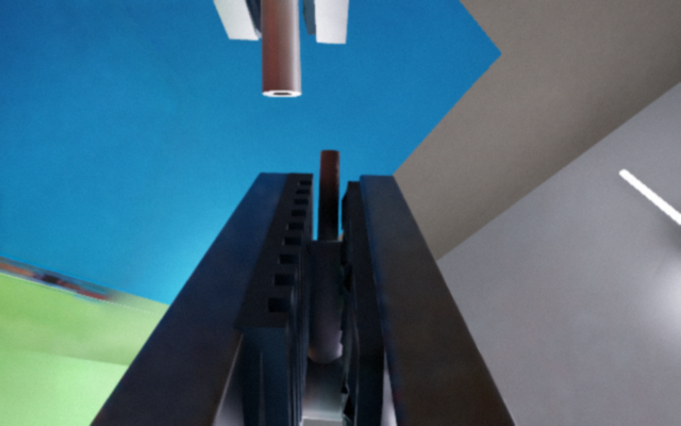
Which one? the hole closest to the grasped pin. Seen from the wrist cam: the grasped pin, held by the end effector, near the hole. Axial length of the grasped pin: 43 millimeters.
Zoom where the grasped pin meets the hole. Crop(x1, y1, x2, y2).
crop(180, 40, 480, 340)
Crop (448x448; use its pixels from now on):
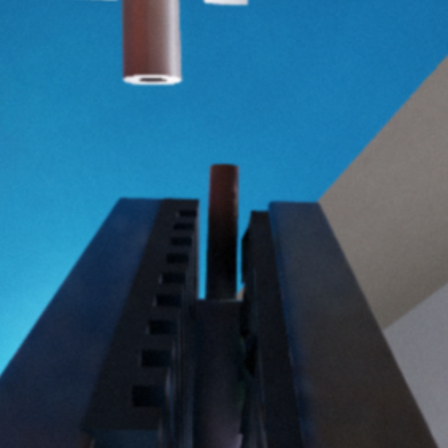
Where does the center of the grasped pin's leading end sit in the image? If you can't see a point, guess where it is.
(224, 163)
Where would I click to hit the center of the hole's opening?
(152, 79)
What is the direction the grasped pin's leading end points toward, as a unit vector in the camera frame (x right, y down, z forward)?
[0.03, -1.00, 0.03]
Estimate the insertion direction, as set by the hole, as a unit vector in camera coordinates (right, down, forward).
[0.03, -1.00, -0.08]
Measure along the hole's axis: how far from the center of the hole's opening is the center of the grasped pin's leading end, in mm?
9.2 mm
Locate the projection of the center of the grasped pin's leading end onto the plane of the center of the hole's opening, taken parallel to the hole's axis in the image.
(227, 78)
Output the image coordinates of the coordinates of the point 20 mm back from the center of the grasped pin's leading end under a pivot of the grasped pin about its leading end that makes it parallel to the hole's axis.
(218, 344)
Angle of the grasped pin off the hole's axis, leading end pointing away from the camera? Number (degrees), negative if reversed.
6
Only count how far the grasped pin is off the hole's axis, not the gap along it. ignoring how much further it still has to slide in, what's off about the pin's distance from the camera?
it's too close
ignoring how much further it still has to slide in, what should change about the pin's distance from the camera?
make it farther
